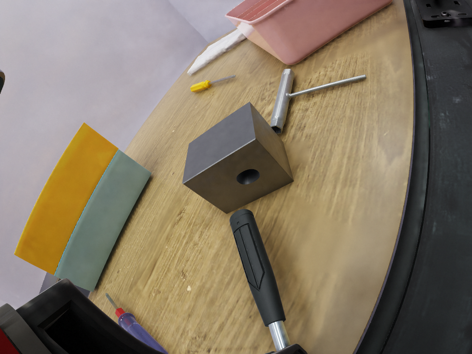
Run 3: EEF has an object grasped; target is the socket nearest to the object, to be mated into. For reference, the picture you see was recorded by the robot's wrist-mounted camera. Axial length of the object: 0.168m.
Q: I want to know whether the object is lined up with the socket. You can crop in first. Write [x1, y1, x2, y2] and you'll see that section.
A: [160, 140, 320, 300]
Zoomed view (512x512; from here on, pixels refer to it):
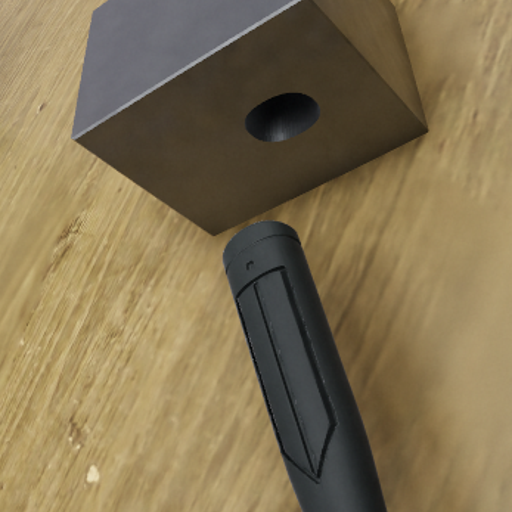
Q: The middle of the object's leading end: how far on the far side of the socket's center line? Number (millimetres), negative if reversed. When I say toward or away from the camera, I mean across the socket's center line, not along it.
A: 10.0
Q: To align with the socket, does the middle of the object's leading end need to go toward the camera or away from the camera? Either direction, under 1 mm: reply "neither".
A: toward
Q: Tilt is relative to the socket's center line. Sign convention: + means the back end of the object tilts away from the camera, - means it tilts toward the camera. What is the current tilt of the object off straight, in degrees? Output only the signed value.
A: -5
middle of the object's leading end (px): (257, 240)
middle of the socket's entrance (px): (282, 118)
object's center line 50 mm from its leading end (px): (318, 431)
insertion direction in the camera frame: [-0.03, -0.73, 0.68]
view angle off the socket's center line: 47°
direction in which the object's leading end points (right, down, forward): [-0.22, -0.63, 0.74]
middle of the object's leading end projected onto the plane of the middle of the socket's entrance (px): (252, 147)
